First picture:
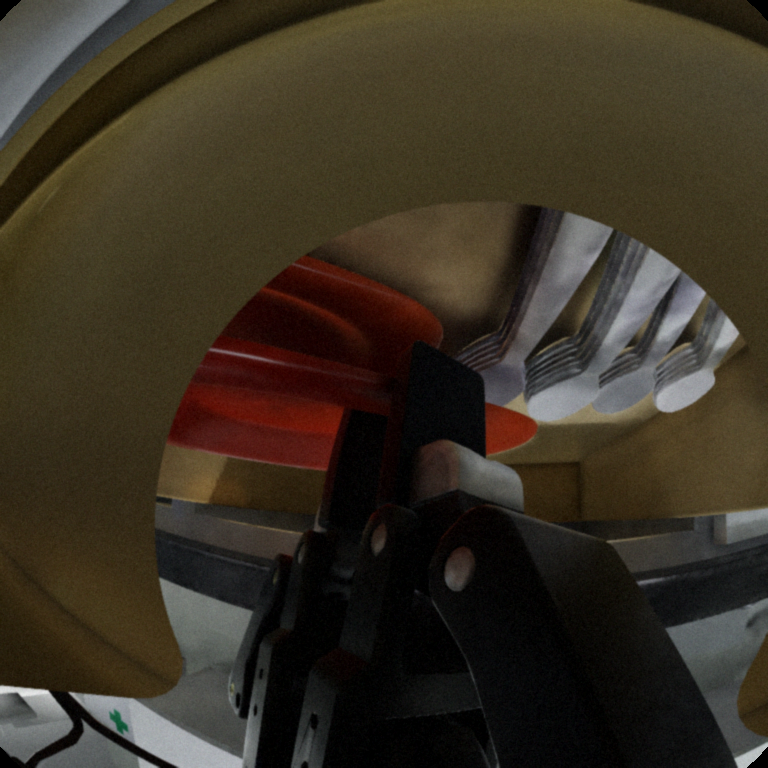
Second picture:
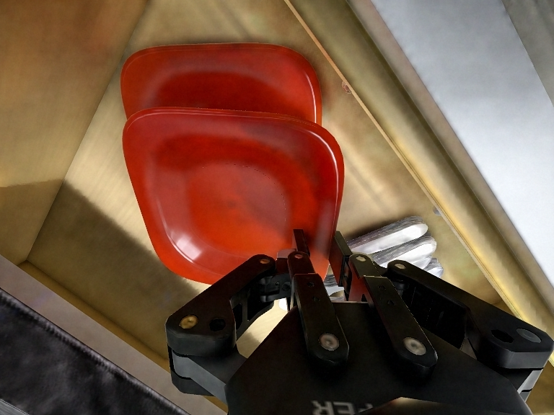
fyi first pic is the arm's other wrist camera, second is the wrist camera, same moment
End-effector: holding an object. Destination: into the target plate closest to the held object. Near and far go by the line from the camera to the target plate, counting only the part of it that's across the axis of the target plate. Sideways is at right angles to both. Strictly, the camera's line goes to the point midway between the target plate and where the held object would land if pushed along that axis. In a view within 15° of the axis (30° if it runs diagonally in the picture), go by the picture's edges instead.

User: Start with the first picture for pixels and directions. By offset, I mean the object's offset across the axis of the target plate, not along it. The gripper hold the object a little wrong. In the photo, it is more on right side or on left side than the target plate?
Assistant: Right side
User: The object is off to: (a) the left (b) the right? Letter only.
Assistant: b
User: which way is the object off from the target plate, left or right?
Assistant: right
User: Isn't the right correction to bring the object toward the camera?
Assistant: No
